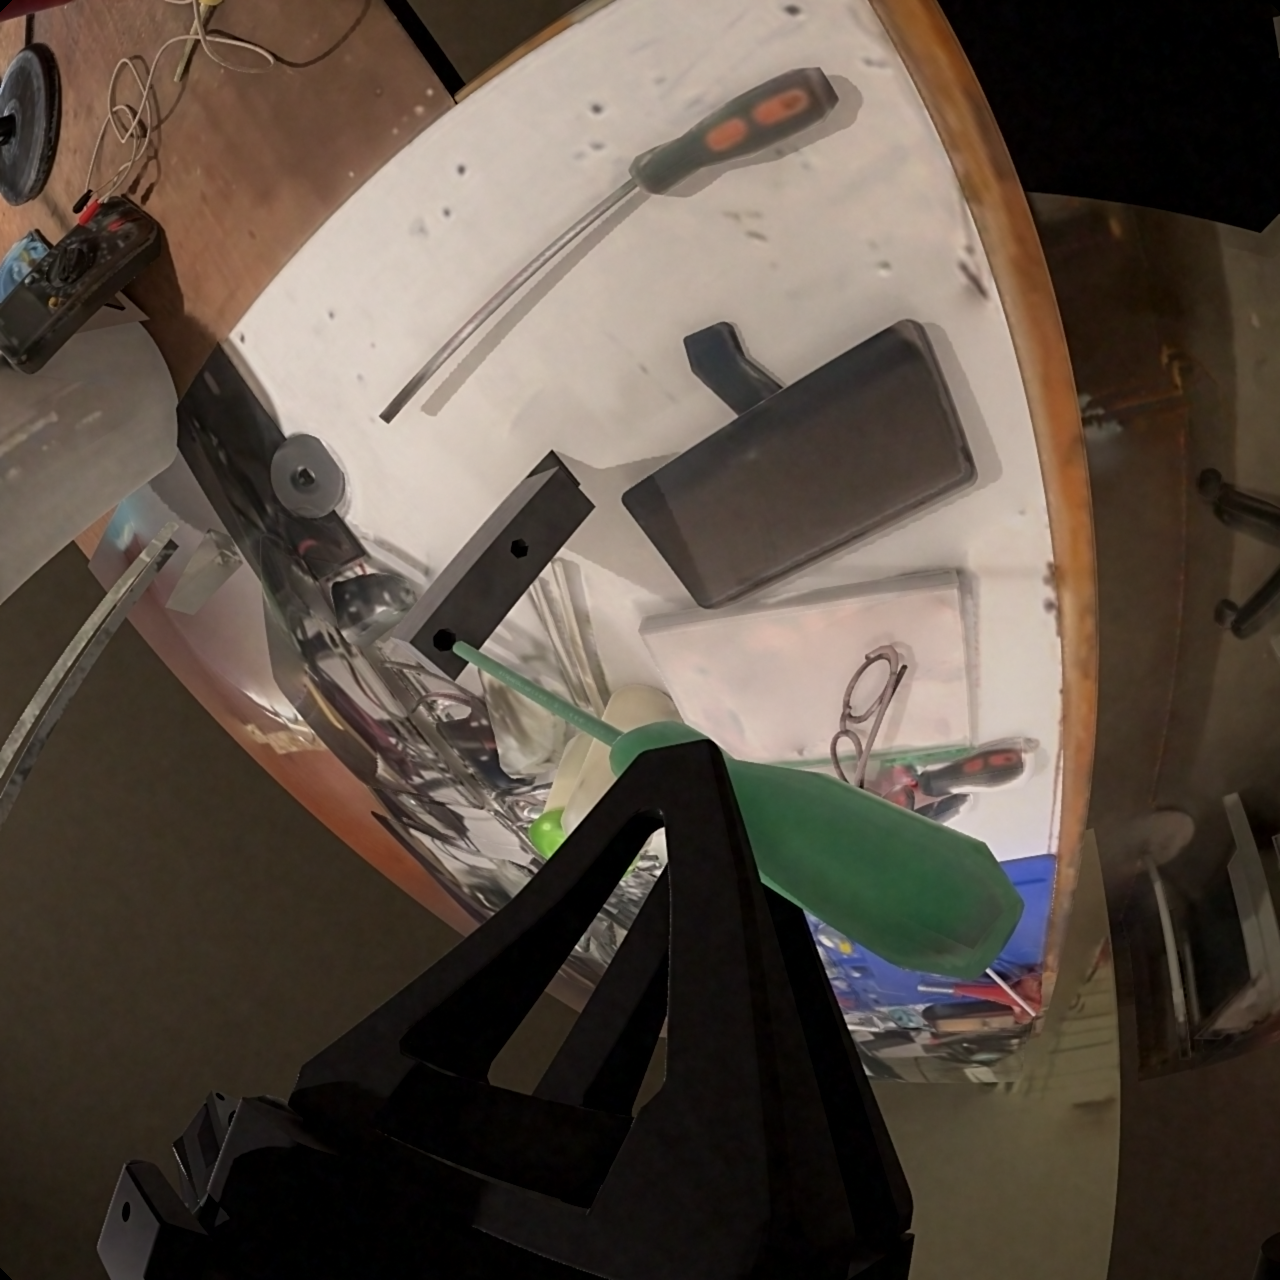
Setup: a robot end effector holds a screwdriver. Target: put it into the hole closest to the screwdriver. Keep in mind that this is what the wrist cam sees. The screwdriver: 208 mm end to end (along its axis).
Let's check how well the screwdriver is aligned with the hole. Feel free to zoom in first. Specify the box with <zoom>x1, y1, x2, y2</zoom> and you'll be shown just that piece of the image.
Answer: <zoom>400, 590, 500, 690</zoom>
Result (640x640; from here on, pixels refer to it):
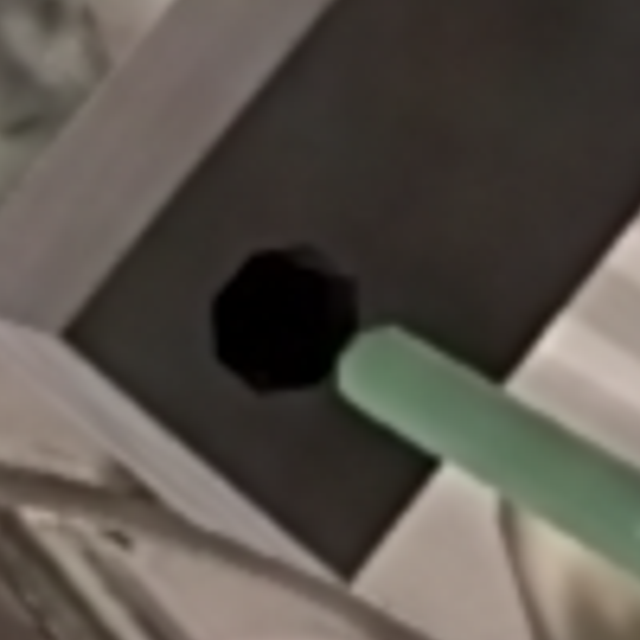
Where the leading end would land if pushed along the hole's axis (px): (309, 348)
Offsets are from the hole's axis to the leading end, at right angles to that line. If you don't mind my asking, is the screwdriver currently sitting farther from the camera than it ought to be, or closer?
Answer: farther
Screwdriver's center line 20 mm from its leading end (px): (481, 431)
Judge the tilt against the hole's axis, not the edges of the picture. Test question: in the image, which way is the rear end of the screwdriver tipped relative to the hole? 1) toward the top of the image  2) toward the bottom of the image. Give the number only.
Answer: 2
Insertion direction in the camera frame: [-0.57, -0.07, 0.82]
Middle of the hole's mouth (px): (286, 317)
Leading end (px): (376, 365)
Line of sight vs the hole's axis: 17°
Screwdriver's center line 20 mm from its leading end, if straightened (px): (484, 392)
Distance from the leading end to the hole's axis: 2.5 mm
